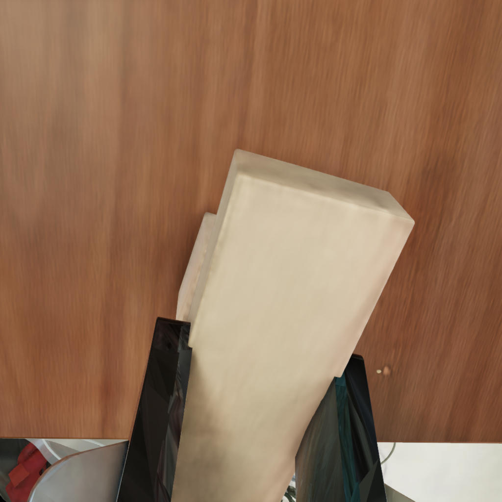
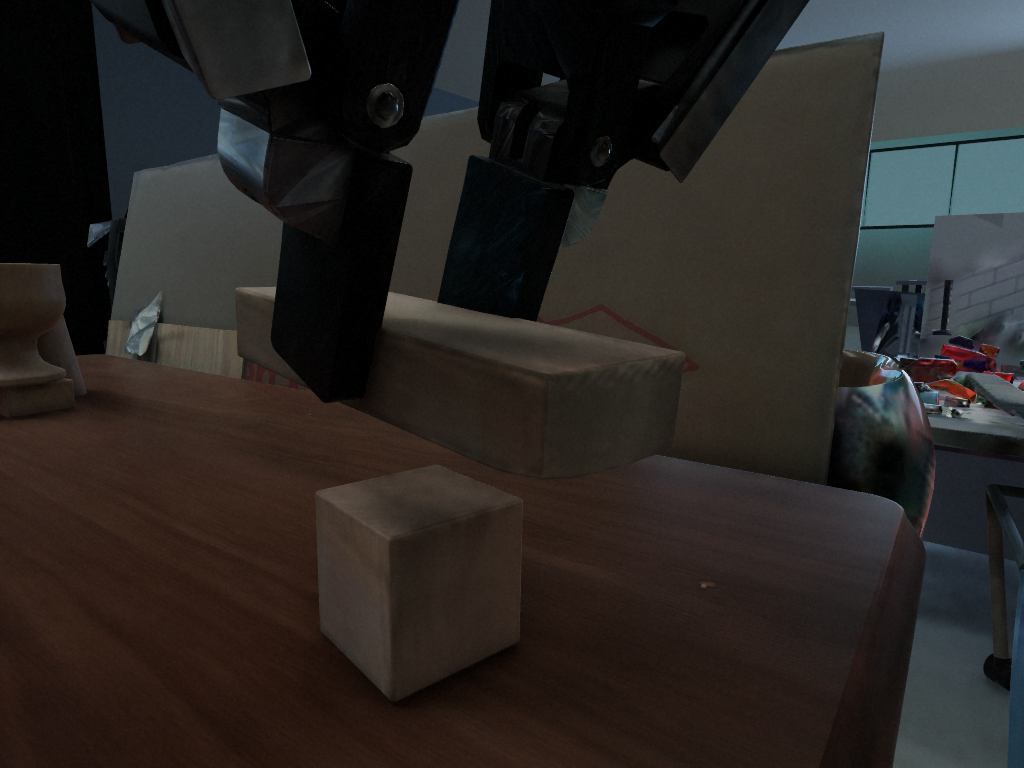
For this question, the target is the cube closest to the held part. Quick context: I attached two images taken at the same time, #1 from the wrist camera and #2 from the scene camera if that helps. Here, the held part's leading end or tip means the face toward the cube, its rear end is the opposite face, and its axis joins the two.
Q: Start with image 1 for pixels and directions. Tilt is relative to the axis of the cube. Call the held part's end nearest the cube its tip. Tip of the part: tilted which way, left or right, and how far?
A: 3° to the right

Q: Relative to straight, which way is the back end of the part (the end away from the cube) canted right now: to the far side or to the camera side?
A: Far side

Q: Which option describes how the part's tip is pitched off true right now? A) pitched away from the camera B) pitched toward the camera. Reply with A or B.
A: B

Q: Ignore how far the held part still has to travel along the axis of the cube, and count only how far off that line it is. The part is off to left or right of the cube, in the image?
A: Left

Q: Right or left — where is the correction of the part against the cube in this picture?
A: Right

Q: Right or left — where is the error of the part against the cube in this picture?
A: Left

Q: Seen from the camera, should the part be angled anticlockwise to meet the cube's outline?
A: No
